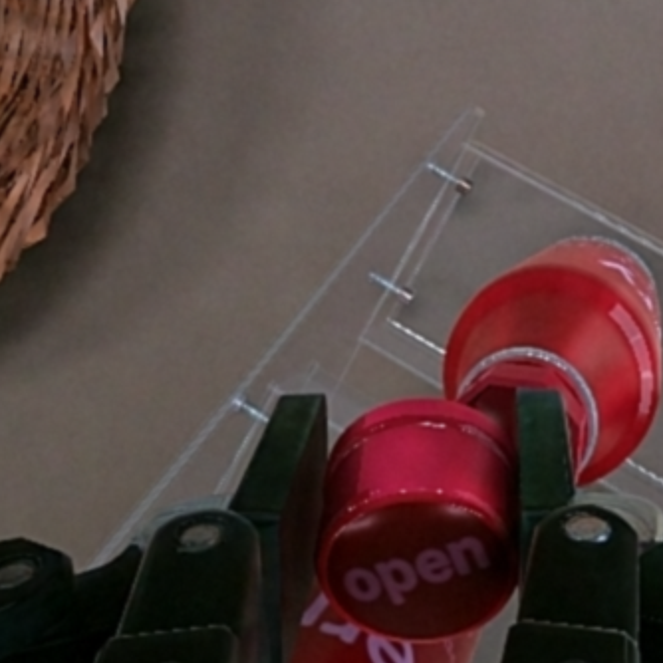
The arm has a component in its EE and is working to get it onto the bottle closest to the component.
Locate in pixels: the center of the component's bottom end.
[424, 478]
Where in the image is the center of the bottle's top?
[508, 448]
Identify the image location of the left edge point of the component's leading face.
[326, 485]
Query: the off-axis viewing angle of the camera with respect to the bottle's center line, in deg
16°
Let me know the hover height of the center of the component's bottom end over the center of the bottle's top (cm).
1.57 cm
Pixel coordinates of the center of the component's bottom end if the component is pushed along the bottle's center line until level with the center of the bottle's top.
[446, 451]
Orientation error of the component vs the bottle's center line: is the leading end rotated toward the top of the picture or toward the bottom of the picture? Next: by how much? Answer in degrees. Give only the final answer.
Up, 27°
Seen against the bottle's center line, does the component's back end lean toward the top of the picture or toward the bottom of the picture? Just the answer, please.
Down
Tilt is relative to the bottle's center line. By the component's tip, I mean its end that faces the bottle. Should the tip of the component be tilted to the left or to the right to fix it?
The tip should be tilted to the right.
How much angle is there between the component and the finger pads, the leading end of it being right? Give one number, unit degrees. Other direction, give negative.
0
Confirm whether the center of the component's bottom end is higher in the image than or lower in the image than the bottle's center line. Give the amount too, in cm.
Lower, 0.09 cm
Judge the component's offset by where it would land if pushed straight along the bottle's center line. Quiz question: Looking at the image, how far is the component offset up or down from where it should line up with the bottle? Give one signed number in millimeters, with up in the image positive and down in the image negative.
-0.9 mm
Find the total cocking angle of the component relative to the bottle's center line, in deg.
29°
